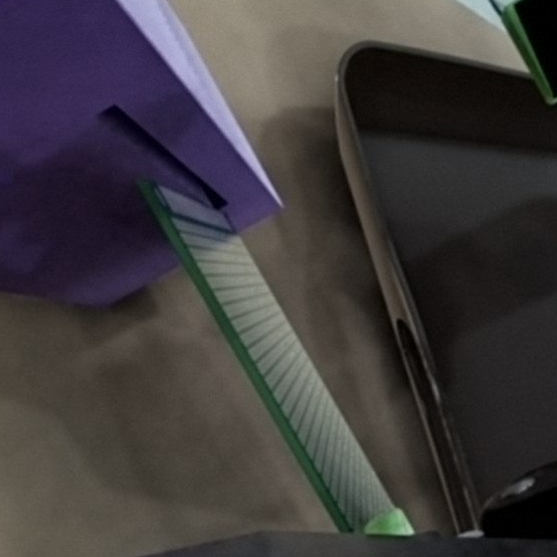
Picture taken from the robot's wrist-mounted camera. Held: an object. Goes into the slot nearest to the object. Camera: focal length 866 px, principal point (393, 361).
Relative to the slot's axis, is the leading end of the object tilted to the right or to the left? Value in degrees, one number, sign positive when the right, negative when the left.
-1

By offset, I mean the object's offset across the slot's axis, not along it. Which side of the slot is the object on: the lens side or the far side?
the far side

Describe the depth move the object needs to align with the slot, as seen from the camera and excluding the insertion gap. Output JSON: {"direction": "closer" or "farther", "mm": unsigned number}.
{"direction": "closer", "mm": 6.1}

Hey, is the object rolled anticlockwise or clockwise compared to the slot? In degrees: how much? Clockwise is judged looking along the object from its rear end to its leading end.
0°

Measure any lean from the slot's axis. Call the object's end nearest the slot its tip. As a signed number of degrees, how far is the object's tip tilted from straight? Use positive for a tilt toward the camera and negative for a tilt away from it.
+6°

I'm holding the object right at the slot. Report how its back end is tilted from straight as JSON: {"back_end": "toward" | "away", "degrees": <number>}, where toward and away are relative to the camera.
{"back_end": "away", "degrees": 6}

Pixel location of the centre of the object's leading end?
(191, 201)

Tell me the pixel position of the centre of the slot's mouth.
(177, 171)

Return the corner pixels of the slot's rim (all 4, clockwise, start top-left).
(91, 117), (115, 104), (228, 203), (215, 211)

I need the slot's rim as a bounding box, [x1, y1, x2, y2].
[91, 104, 228, 211]

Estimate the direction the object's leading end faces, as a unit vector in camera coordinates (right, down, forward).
[-0.49, -0.87, -0.11]

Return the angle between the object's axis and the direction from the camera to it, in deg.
81°

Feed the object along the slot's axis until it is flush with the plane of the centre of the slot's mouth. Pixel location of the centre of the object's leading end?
(180, 180)
